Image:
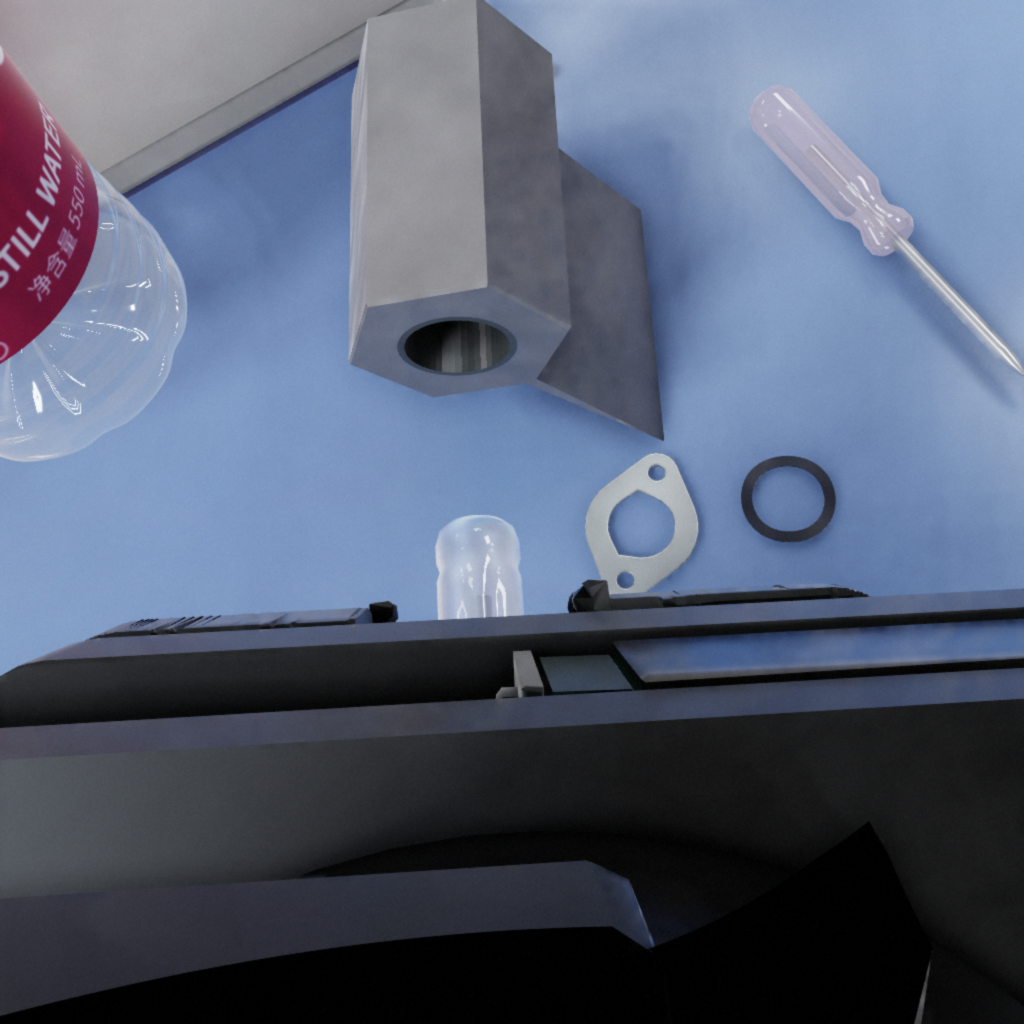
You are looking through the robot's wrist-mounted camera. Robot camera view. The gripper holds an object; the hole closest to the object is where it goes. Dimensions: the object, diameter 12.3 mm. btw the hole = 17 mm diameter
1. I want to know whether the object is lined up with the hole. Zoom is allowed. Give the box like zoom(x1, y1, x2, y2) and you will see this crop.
zoom(250, 220, 690, 660)
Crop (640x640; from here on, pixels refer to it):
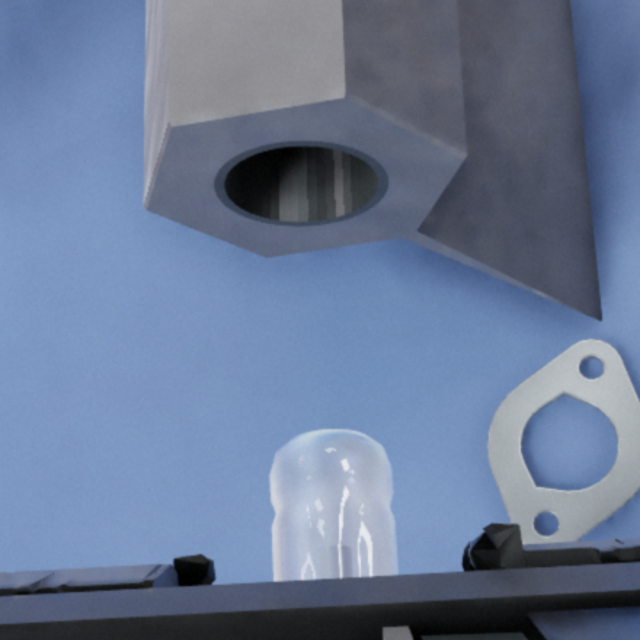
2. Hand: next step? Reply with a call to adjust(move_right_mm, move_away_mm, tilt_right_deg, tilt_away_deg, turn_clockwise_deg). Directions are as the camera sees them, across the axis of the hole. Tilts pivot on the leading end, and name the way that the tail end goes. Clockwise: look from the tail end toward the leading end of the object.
adjust(-2.1, 3.2, -1, 0, 0)
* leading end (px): (329, 435)
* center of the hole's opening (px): (301, 185)
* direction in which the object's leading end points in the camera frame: [-0.06, -0.94, 0.34]
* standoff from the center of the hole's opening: 30.6 mm
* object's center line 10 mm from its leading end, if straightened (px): (332, 530)
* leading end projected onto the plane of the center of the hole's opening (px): (320, 170)
